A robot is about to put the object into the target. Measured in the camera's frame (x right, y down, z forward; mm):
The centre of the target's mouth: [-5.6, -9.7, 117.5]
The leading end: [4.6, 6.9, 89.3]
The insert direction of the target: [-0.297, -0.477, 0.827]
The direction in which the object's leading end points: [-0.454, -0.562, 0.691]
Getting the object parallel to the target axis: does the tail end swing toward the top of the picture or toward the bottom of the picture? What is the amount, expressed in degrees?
Up, 8 degrees
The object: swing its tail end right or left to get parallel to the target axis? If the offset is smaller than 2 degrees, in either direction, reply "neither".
Left
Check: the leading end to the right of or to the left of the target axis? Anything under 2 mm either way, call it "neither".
neither
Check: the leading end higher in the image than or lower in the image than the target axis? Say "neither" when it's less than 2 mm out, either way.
neither
